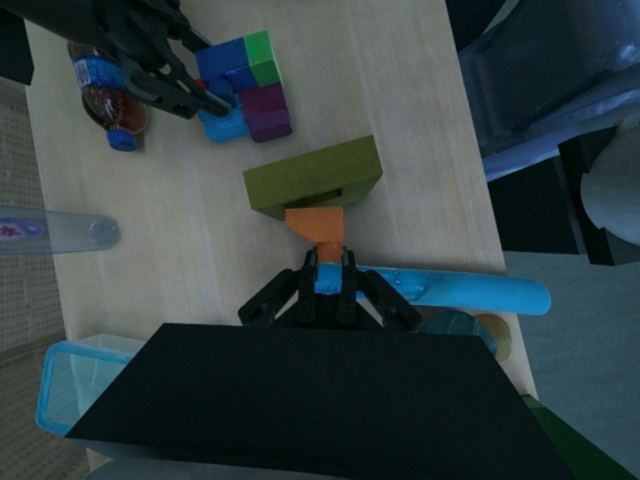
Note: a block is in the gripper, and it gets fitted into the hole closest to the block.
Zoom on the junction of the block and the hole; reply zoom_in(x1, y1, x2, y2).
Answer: zoom_in(220, 150, 350, 280)
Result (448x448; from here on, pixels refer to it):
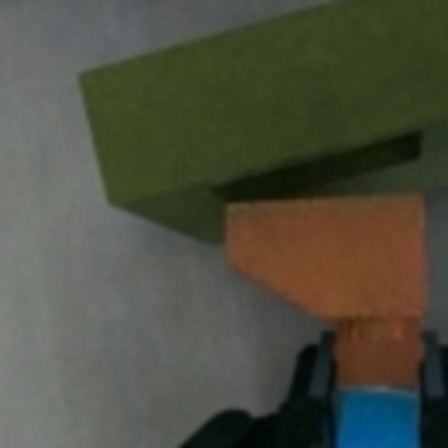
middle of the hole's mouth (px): [320, 172]
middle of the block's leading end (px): [328, 212]
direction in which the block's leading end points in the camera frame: [-0.03, -0.99, 0.15]
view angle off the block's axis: 73°
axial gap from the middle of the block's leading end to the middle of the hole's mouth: 11 mm
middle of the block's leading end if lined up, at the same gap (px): [328, 205]
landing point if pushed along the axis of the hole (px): [320, 180]

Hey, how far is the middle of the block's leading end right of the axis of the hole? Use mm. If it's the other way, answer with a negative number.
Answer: -1

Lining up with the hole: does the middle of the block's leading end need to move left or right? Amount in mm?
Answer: 1 mm right

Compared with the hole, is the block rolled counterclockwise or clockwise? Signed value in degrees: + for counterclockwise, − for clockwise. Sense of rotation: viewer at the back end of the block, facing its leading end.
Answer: 0

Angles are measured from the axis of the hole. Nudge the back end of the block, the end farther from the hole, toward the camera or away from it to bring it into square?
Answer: Away from it

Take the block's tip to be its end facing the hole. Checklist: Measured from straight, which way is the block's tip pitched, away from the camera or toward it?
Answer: The tip is pitched 8° away from the camera.

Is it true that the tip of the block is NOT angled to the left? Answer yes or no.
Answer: yes

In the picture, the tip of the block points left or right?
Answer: right

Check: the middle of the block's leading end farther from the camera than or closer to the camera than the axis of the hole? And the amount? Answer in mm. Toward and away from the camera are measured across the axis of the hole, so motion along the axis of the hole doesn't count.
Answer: Can't tell exactly from this view: somewhere between 4 mm farther and 23 mm farther. I'd look again from closer, or from another side.
